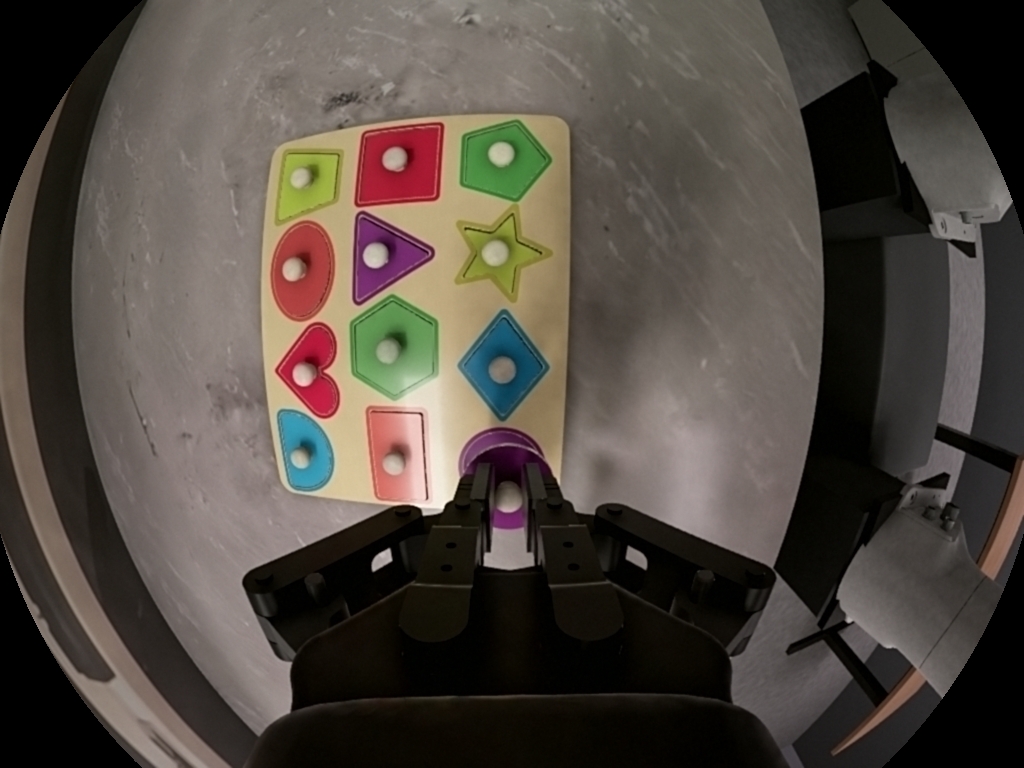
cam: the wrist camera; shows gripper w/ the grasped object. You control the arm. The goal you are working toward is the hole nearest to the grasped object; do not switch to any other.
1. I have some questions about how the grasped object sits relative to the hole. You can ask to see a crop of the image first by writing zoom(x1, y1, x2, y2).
zoom(420, 350, 610, 540)
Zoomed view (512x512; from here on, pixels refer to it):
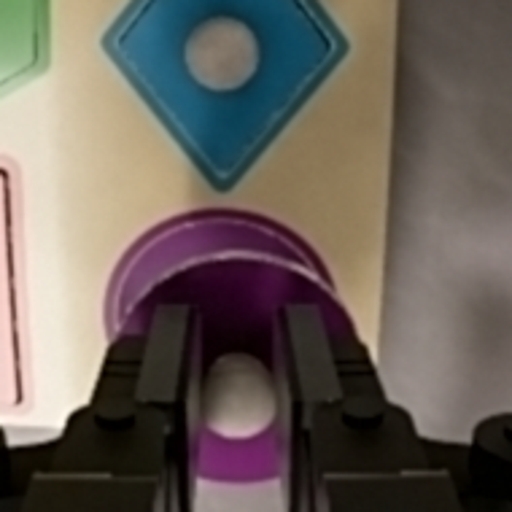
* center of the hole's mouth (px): [221, 320]
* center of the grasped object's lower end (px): [237, 368]
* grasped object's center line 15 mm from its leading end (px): [237, 409]
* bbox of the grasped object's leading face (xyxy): [113, 251, 362, 474]
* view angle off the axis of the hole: 25°
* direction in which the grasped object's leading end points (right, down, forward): [0.00, -0.16, 0.99]
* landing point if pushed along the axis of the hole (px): [240, 285]
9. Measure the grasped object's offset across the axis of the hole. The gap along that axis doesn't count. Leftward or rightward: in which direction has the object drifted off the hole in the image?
Rightward
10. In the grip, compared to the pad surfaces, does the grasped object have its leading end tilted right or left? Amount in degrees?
right, 1°
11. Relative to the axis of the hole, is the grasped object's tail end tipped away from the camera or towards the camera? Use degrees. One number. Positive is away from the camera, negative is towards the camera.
-2
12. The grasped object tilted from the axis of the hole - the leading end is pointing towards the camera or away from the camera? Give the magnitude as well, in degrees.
away, 2°
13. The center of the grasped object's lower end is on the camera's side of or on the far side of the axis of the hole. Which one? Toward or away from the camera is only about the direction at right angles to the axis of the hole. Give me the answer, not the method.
camera's side
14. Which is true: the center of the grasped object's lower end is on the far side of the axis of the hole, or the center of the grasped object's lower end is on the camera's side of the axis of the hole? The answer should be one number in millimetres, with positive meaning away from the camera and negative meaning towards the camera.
-8.1
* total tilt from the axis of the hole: 2°
